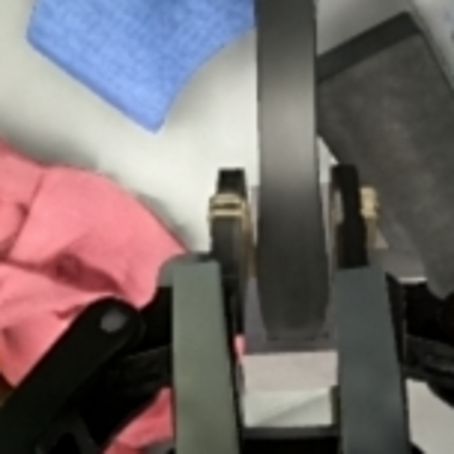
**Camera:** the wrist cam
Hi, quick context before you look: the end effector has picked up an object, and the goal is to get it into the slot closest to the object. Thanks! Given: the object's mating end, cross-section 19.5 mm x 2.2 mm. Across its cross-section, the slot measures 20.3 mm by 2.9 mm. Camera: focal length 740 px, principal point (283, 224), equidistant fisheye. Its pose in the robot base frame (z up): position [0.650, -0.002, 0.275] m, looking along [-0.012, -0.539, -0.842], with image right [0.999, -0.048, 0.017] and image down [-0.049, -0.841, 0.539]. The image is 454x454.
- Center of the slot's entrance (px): (295, 336)
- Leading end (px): (294, 338)
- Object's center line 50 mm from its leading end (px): (291, 209)
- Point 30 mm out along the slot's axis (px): (291, 258)
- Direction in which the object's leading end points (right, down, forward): [0.03, 0.78, 0.63]
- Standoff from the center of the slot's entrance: 2 mm
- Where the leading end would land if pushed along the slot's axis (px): (294, 343)
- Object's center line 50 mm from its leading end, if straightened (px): (286, 198)
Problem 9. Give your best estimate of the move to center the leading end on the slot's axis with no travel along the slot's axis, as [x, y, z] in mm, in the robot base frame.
[0.5, 0.0, -3.3]
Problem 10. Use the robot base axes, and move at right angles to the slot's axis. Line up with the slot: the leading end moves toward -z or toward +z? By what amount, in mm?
-z, 3 mm
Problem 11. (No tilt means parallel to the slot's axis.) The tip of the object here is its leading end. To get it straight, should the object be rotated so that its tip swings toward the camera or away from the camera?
Toward the camera
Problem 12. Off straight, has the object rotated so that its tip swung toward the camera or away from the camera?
Away from the camera
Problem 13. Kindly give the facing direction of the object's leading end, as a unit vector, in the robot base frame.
[-0.02, -0.99, -0.11]
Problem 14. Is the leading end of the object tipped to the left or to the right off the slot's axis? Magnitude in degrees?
Left, 1.1 deg
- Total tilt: 6.5 deg
